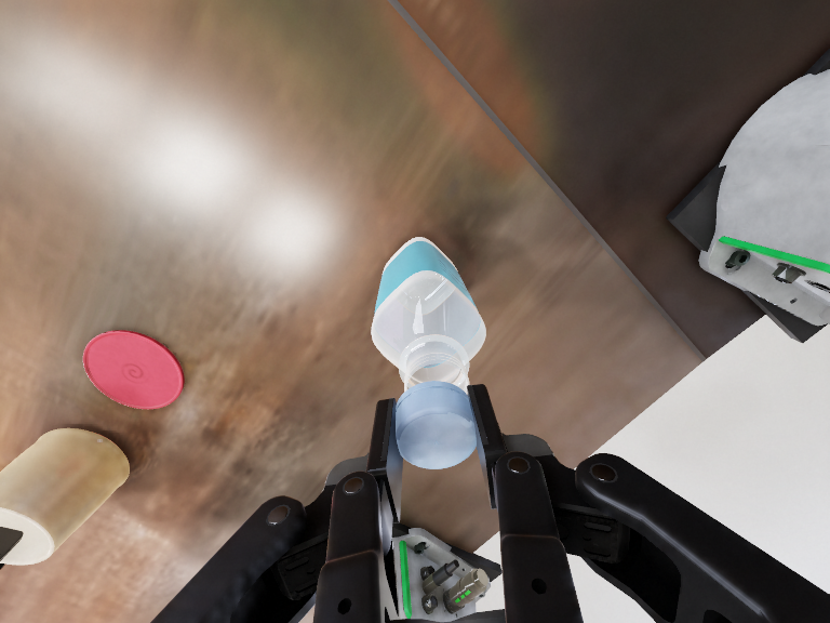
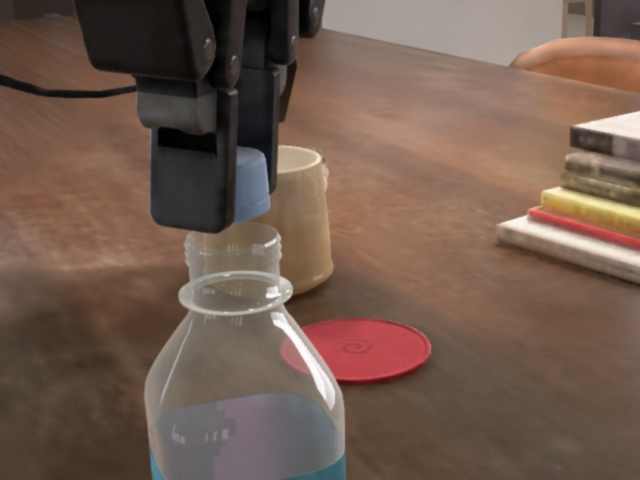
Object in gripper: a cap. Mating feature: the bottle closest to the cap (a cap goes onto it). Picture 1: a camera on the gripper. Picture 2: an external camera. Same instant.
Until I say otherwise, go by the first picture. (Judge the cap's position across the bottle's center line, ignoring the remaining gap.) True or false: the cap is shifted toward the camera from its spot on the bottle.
False
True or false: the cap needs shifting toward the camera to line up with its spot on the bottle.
True
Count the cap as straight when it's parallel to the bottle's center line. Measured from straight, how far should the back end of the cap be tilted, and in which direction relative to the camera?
2.2°, toward the camera
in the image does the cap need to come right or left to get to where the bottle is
right
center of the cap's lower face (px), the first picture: (433, 411)
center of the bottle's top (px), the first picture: (437, 388)
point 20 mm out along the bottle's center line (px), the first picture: (442, 423)
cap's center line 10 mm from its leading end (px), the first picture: (435, 430)
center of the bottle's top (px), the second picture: (232, 236)
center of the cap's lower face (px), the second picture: (215, 211)
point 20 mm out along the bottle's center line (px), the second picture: (227, 166)
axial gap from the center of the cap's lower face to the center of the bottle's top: 6.0 mm
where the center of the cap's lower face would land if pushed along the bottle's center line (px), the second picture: (216, 232)
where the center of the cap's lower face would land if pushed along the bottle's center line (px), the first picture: (432, 401)
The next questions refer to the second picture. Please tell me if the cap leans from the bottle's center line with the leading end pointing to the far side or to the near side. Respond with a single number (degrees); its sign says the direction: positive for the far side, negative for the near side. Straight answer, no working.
-1.5
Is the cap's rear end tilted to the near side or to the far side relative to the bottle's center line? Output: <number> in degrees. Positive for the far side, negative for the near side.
1.5
